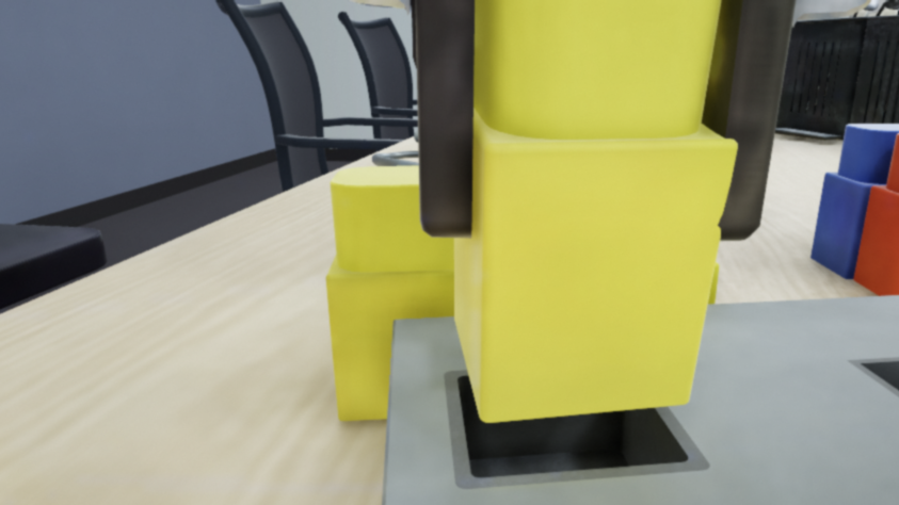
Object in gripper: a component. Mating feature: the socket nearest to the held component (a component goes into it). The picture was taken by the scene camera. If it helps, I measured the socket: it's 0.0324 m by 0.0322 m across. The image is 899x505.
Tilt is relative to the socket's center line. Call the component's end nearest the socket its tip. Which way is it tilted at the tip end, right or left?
left
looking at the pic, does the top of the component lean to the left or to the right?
right
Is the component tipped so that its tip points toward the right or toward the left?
Its tip points toward the left.
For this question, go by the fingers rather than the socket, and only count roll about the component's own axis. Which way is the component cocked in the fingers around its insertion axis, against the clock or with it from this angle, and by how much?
Against the clock, 7°
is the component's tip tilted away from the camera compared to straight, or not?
yes
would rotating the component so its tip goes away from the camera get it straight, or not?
no
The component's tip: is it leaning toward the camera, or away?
away
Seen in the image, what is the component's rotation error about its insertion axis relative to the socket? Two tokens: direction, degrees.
anticlockwise 3
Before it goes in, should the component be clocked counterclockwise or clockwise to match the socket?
clockwise
